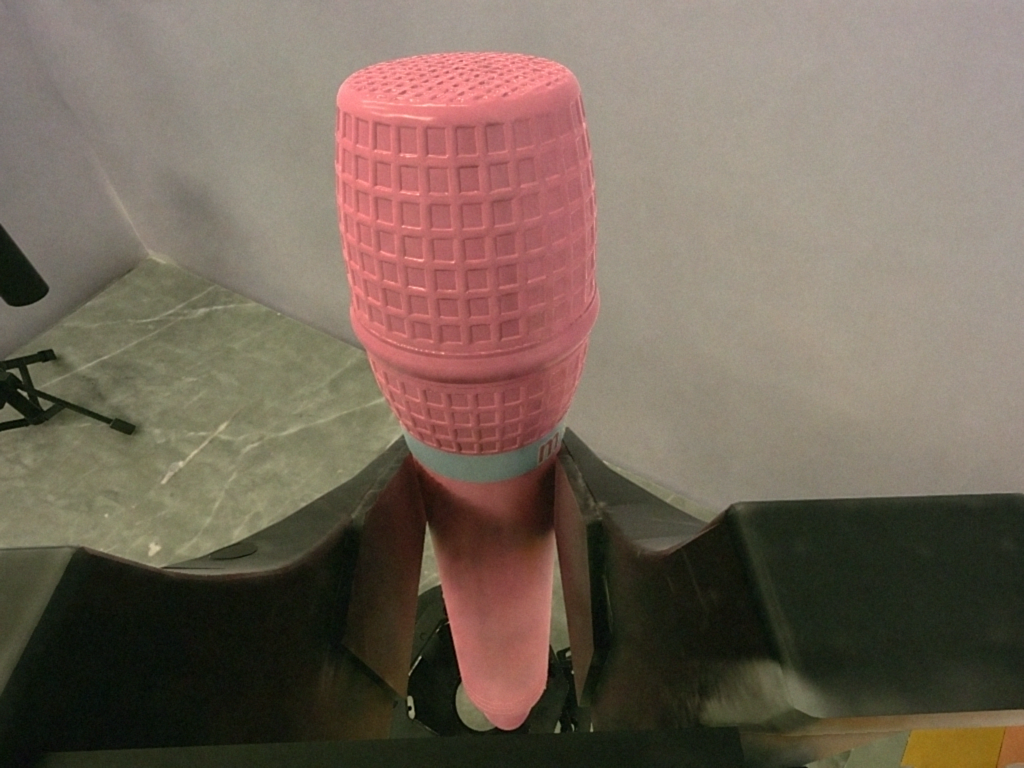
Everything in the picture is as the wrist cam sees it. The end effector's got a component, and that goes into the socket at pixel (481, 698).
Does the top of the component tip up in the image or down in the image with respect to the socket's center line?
up
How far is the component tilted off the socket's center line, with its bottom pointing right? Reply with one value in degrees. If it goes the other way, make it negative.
+1.2
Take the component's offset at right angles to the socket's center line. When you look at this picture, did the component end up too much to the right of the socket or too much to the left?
right
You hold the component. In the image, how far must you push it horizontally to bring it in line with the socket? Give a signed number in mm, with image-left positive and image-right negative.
+14 mm
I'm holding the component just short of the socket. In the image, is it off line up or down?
down
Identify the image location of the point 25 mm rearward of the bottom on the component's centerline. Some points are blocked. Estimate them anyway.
(505, 683)
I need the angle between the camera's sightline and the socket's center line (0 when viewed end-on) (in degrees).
8.1
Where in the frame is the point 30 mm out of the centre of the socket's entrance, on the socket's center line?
(478, 688)
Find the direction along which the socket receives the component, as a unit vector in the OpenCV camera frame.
[0.00, 0.60, 0.80]
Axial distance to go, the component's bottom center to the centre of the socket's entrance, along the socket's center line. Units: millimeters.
Can't tell exactly from nearly end-on: about 43 to 77 mm. A side view would settle it.
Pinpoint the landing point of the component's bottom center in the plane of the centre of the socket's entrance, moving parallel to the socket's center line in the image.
(508, 723)
